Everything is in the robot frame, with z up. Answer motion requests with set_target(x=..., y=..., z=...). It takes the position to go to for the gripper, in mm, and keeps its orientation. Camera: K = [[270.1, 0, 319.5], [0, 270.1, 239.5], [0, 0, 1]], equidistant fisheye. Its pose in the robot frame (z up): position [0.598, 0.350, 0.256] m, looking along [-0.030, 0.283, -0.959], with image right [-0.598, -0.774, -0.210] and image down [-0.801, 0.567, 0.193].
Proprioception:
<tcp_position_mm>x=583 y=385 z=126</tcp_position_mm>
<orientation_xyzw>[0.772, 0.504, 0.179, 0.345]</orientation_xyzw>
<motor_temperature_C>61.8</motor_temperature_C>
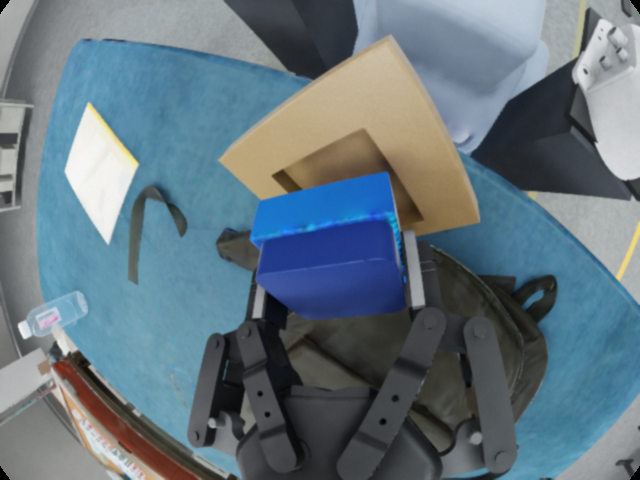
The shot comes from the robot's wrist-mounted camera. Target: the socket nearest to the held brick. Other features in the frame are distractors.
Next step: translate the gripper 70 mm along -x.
set_target(x=513, y=385, z=126)
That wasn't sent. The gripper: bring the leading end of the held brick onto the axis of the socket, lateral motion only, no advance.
set_target(x=584, y=385, z=126)
